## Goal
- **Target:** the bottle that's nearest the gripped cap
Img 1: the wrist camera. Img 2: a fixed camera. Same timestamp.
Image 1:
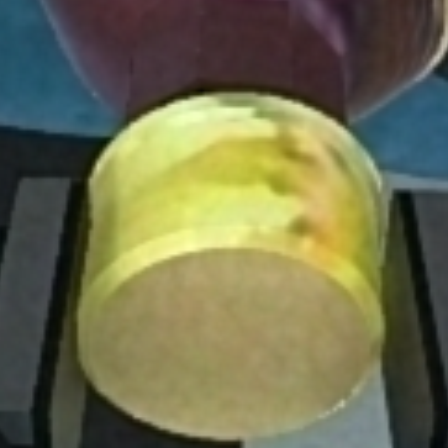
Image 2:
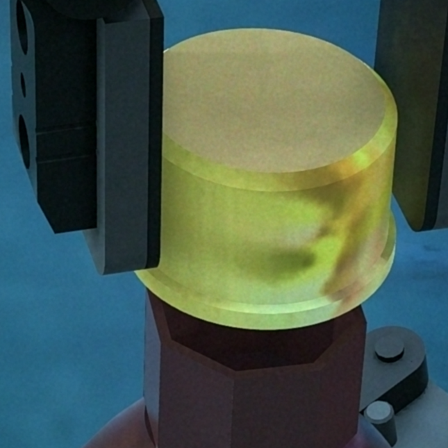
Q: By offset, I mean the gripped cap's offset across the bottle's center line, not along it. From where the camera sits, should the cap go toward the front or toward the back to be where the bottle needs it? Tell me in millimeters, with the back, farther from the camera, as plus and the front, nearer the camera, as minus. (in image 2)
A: -2 mm
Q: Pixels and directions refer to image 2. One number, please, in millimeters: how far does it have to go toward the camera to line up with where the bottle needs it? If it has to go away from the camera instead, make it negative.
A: +2 mm
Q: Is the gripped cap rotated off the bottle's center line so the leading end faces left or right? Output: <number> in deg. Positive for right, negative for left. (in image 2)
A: -1
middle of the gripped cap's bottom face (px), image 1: [236, 209]
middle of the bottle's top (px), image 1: [233, 175]
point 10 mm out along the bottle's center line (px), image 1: [232, 228]
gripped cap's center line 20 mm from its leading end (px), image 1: [235, 332]
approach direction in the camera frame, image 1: [-0.07, -0.65, 0.76]
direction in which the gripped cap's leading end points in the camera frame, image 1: [-0.08, -0.65, 0.75]
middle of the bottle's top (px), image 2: [256, 304]
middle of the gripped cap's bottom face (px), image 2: [259, 243]
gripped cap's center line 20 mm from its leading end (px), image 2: [268, 114]
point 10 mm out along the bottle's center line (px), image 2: [259, 242]
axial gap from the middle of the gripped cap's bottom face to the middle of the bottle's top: 0.008 m
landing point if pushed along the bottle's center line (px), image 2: [256, 295]
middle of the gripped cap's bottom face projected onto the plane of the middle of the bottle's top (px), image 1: [238, 164]
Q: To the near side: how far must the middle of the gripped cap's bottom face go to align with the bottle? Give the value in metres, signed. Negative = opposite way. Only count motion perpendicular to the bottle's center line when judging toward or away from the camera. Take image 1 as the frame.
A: -0.002
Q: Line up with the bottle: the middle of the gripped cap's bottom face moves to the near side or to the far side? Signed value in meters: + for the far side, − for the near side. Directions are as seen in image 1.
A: 0.002
